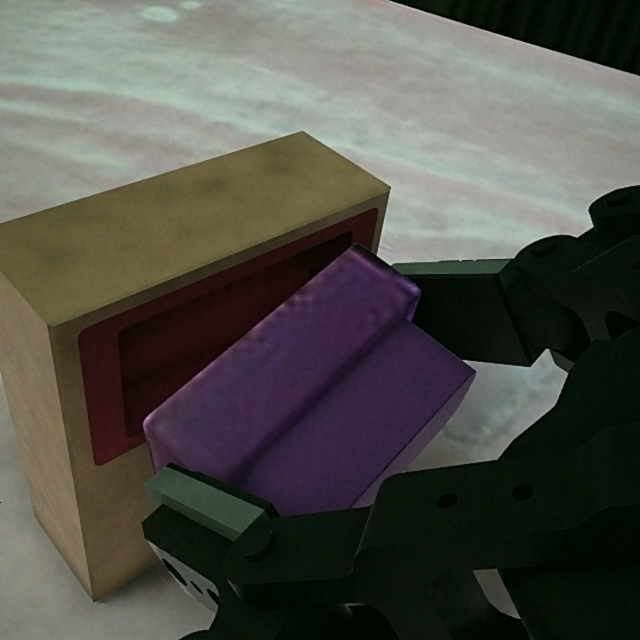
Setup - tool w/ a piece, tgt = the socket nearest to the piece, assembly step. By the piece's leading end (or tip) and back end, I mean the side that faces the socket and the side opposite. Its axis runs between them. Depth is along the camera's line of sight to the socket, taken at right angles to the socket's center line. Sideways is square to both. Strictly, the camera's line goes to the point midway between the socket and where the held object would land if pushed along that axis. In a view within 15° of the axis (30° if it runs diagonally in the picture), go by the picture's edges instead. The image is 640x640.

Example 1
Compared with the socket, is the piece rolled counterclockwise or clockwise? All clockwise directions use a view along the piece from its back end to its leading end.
Counterclockwise

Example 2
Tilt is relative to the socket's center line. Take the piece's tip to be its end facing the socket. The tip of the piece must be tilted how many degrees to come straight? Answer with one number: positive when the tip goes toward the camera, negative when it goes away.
-12°

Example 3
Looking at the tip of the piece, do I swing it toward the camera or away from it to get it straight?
Away

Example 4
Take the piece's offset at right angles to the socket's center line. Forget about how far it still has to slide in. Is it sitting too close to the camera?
Yes

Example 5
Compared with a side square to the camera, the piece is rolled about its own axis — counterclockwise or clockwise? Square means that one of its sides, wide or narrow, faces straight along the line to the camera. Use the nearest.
Clockwise

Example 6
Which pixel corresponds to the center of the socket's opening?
(245, 330)

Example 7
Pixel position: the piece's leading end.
(259, 360)

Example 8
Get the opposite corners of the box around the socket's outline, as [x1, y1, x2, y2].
[117, 229, 354, 440]

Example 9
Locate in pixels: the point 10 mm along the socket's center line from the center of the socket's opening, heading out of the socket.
(272, 354)

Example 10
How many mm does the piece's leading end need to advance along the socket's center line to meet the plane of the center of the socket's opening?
10.7 mm

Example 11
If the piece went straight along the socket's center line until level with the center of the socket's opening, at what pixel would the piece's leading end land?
(229, 333)

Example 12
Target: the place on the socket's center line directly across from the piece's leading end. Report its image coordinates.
(274, 356)
